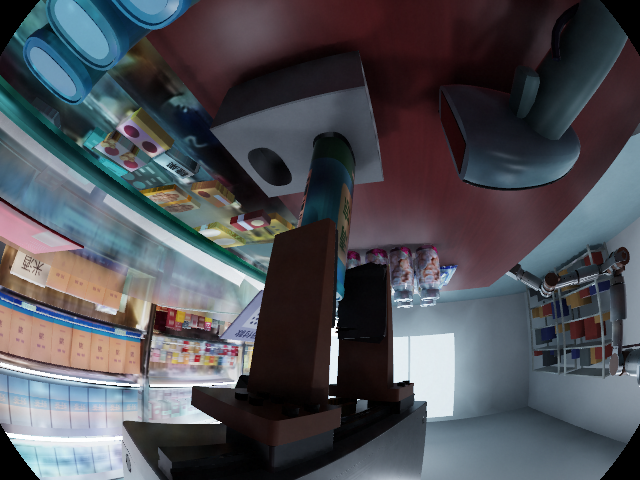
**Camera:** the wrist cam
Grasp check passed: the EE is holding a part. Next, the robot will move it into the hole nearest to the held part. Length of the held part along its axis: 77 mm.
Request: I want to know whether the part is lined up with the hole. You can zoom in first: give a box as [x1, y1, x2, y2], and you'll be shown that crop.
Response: [270, 90, 420, 240]
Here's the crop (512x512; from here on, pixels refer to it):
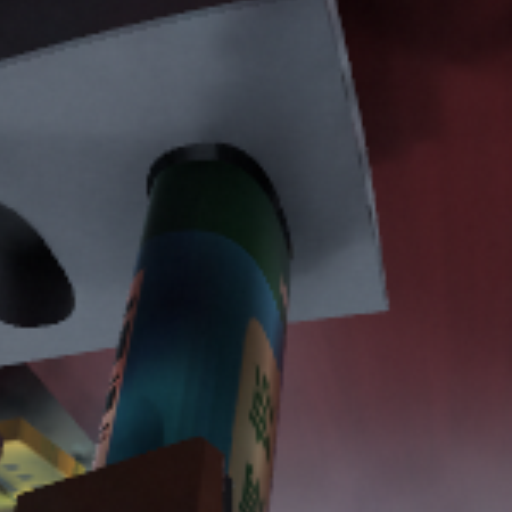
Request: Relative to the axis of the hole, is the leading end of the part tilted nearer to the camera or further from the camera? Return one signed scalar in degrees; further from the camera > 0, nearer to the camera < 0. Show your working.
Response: If it were straight, the part would be seen about 49° from end-on
It's seen about 49° from end-on
Its tail end leans 49 - 49 = 0°
Answer: 0
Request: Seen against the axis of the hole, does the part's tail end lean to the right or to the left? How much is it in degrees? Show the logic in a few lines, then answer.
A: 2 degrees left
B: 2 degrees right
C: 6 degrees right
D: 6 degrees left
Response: Leading end at (224, 242)
30 mm back along its center line: (202, 387)
If it were straight, that would be at (222, 389)
The difference has a component of 19.8 px to the left
At about 6.52 px/mm, that's 19.8 / 6.52 = 3.0 mm
Its tail end leans asin(3.0 / 30) = 6° that way, so its leading end points to the right
Answer: D
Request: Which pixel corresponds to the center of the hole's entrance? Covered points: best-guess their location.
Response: (222, 225)
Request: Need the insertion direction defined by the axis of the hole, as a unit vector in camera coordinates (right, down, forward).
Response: [0.04, -0.92, 0.39]
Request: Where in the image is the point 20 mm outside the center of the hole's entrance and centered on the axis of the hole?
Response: (222, 317)
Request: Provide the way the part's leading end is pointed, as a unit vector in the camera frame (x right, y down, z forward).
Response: [0.14, -0.91, 0.40]
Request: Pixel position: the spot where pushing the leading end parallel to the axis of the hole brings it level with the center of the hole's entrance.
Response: (224, 227)
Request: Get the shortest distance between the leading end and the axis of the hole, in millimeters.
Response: 0.4 mm
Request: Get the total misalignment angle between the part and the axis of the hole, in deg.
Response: 6 degrees
